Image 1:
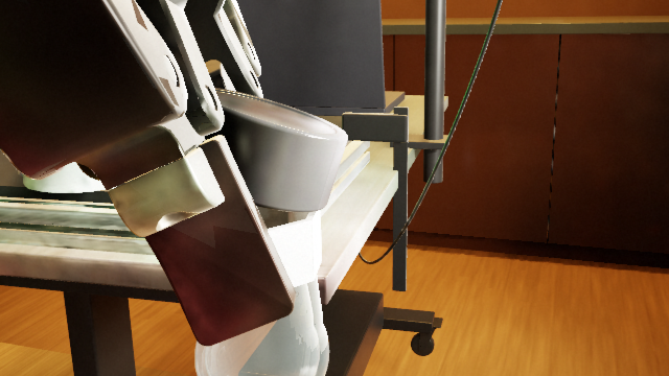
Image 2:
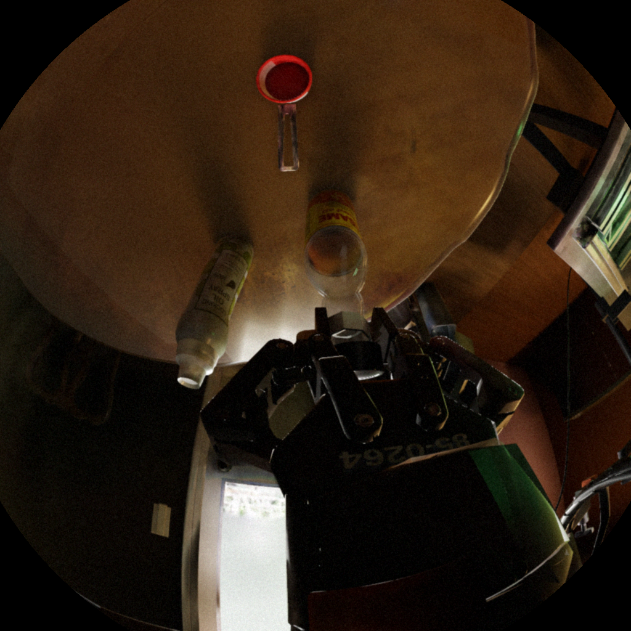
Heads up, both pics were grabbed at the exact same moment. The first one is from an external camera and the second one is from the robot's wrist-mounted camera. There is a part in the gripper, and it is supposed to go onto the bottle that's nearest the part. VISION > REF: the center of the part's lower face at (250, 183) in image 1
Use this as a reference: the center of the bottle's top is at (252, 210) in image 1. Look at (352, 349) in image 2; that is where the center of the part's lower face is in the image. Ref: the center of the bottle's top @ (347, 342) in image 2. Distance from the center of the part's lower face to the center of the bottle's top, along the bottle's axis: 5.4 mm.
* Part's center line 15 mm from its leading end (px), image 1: (268, 119)
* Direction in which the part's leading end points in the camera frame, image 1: [-0.29, 0.93, 0.21]
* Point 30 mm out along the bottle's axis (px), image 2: (351, 385)
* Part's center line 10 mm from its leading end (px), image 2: (354, 364)
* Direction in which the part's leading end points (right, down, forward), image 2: [-0.04, -0.91, 0.41]
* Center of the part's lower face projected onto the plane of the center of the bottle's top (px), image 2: (351, 342)
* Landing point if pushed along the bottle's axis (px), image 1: (251, 207)
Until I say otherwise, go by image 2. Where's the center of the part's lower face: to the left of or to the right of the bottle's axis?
Right
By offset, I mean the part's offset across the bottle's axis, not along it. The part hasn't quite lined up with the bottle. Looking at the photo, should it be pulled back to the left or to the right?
It should be pulled back to the left.
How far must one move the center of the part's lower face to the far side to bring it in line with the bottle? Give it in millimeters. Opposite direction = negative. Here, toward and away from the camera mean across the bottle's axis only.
0
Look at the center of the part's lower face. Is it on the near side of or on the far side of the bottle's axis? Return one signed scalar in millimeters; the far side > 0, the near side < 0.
0
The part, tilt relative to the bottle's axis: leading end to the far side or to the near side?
Near side
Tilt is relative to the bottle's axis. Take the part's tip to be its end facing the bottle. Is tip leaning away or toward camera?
toward
